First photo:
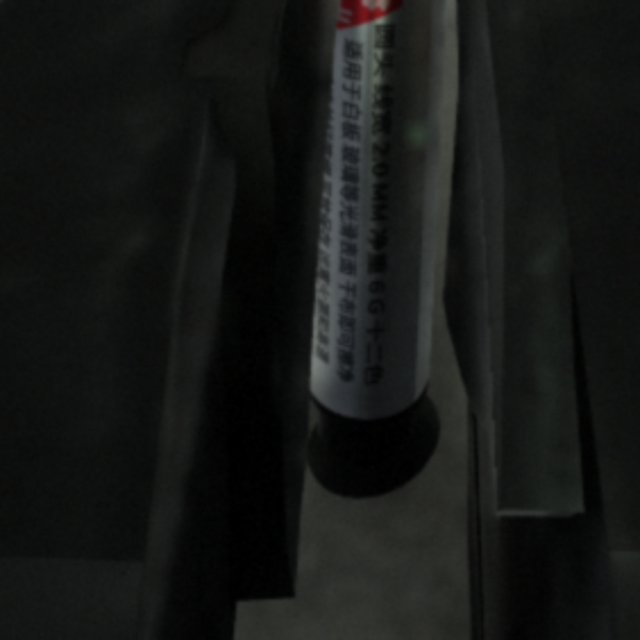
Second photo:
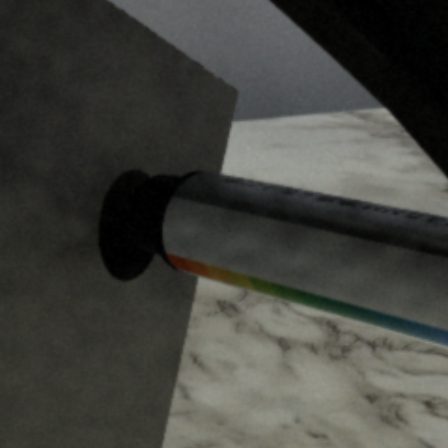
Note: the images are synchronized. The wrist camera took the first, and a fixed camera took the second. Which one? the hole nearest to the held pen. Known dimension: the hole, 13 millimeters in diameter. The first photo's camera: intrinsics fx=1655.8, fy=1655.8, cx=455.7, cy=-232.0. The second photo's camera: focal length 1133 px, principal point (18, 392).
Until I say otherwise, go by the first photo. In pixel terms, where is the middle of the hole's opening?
(373, 438)
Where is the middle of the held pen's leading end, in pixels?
(365, 429)
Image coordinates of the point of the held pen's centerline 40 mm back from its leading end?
(376, 80)
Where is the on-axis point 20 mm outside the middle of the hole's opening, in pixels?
(317, 288)
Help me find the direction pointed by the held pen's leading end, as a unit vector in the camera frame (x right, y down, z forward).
[-0.05, 0.89, 0.45]
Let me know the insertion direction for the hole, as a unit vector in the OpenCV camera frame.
[0.23, 0.85, 0.47]
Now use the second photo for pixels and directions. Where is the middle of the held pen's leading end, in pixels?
(154, 212)
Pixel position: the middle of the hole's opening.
(131, 225)
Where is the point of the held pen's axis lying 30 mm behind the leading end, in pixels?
(365, 263)
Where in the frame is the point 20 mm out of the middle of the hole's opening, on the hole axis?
(287, 242)
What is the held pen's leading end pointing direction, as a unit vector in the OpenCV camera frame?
[-0.56, -0.28, 0.78]
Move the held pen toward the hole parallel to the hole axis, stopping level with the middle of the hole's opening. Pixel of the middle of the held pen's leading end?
(129, 210)
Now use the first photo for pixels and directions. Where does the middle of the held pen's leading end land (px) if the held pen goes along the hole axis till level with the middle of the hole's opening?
(375, 454)
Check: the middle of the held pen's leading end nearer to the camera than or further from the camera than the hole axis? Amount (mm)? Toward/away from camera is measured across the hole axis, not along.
nearer, 1.9 mm
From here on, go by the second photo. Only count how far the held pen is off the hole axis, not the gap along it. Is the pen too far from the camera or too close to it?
Too close to the camera, by 0.7 mm.
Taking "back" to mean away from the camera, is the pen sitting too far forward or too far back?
too far forward
